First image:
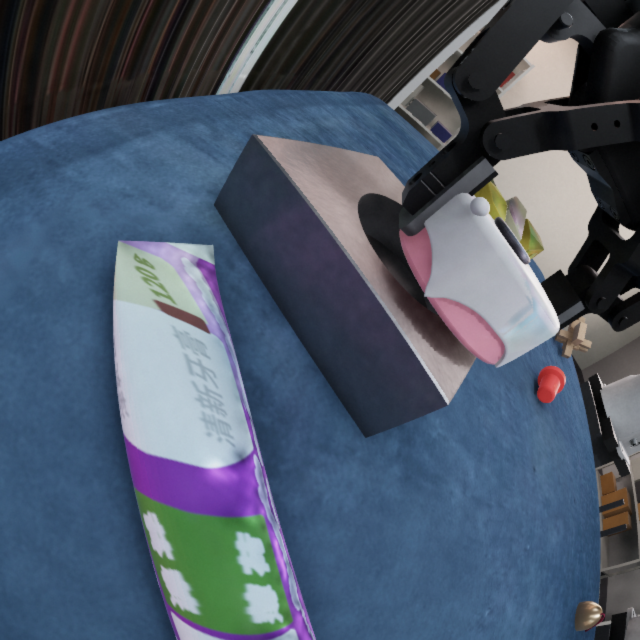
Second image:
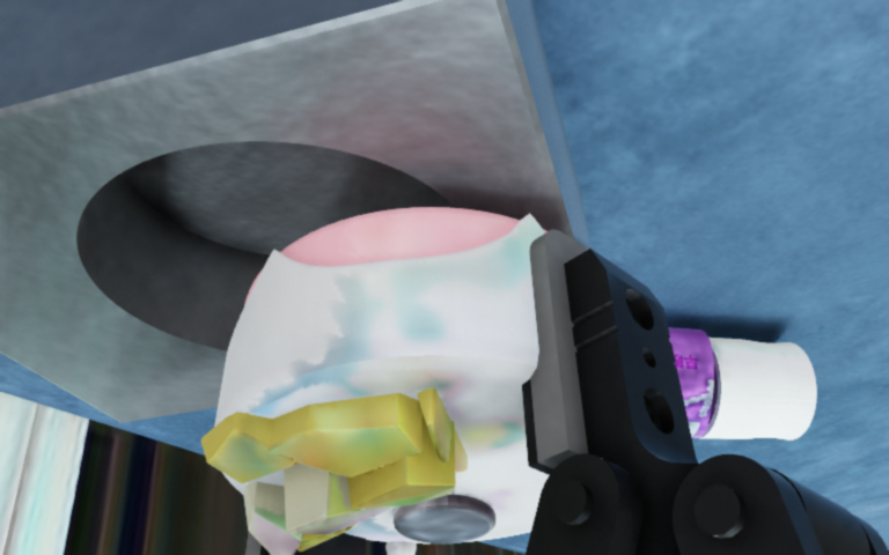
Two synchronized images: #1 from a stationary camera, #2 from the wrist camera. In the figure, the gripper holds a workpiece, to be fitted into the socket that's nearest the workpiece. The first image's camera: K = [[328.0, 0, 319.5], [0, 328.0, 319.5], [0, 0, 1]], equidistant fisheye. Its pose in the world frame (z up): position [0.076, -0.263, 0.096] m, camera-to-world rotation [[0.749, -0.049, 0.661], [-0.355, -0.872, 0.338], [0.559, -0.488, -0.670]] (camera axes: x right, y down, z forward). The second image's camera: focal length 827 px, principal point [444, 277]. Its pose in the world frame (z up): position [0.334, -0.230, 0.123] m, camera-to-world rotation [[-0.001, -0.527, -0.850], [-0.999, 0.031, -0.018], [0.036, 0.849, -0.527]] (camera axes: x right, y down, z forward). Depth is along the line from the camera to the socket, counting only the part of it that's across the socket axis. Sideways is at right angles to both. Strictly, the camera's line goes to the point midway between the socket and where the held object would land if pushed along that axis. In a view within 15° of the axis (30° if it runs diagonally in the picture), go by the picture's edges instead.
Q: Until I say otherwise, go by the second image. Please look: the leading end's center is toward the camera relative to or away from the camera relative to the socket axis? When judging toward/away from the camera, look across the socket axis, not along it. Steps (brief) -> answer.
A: The second image: leading end at [430, 323], socket at [286, 271]
The first image: leading end at [453, 290], socket at [419, 251]
Let g be the gap along the axis, d the offset away from the second image's camera, and s the offset to the right in the second image
s ≈ 26.7 mm
In the second image it looks 7.6 mm out along the axis: 0.85 g + 0.53 d - 0.05 s = 7.6
In the first image it looks 1.2 mm out along the axis: 0.93 g - 0.31 d - 0.18 s = 1.2
Solving: g = 7.9 mm, d = 4.2 mm
So: Away
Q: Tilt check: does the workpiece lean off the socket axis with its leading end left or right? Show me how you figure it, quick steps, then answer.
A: Leading end at [430, 323]
30 mm back along its center line: [431, 474]
If it were straight, that would be at [435, 480]
The difference has a component of 5.6 px left
At about 6.01 px/mm, that's 5.6 / 6.01 = 0.9 mm
Its back end leans asin(0.9 / 30) = 2° that way, so its leading end points right
So: Right
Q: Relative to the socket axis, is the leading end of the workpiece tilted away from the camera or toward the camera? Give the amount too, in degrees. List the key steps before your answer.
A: If it were straight, the workpiece would be seen about 61° from end-on
It's seen about 56° from end-on
Its back end leans 61 - 56 = 5° toward the camera, so its leading end points away from the camera
So: Away, 5°
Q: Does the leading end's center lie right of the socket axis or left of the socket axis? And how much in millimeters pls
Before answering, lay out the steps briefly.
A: Leading end at [430, 323], socket at [286, 271]
Gap along the axis ≈ 7.9 mm
Pushed straight in, it lands at [429, 286]
Its miss has a component of 143.4 px right
Scale that way ≈ 5.37 px/mm
Offset = 143.4 / 5.37 = 26.7 mm
So: Right, 26.7 mm
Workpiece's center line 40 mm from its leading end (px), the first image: [533, 232]
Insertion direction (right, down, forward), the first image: [-0.56, 0.49, 0.67]
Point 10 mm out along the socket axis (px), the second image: [282, 319]
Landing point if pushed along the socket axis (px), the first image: [439, 300]
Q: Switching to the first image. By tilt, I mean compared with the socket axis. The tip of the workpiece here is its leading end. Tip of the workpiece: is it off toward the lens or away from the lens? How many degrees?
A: Toward the lens, 5°
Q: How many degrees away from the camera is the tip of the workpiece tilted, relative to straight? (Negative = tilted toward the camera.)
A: -5°
